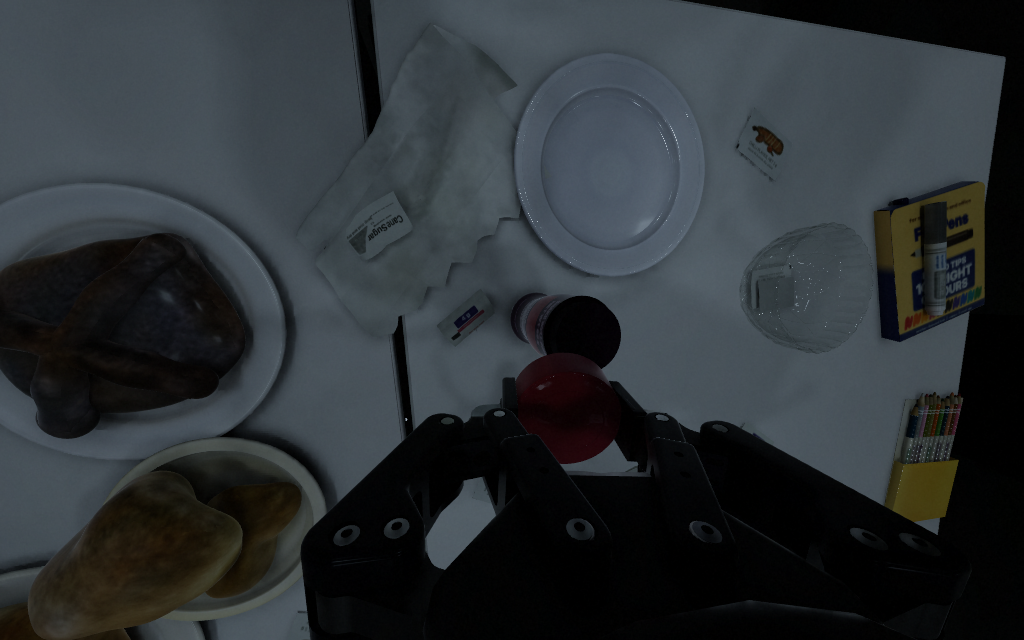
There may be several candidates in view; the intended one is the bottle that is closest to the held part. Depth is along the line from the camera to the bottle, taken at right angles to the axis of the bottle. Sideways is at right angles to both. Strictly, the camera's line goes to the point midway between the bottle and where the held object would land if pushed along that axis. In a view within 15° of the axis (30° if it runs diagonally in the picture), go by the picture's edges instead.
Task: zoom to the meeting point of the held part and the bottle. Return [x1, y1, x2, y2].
[380, 240, 680, 540]
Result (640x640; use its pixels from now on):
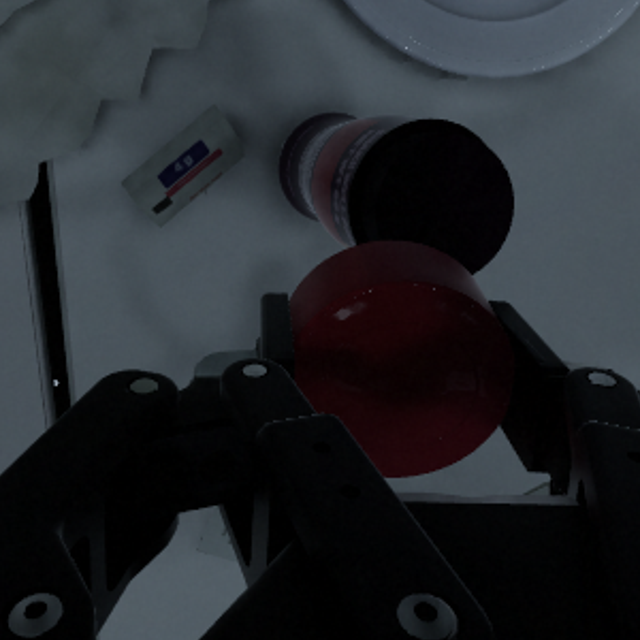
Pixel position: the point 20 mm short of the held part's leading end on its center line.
[399, 387]
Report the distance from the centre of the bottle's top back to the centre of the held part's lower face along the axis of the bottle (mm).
23.9 mm
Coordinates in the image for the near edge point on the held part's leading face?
[299, 282]
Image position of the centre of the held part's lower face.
[385, 334]
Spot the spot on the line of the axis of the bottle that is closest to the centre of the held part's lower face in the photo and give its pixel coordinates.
[492, 226]
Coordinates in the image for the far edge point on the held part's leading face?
[466, 383]
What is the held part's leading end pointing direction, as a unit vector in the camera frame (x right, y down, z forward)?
[0.00, -0.32, 0.95]
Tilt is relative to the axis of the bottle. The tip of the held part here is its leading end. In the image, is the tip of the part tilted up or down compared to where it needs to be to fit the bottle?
up
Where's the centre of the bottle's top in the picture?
[446, 209]
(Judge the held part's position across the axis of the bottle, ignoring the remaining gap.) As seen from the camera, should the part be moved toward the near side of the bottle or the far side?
far
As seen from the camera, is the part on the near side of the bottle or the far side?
near
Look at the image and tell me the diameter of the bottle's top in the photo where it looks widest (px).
152 px
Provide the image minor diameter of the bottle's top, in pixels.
136 px
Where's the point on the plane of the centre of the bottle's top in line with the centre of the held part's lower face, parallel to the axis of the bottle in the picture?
[351, 303]
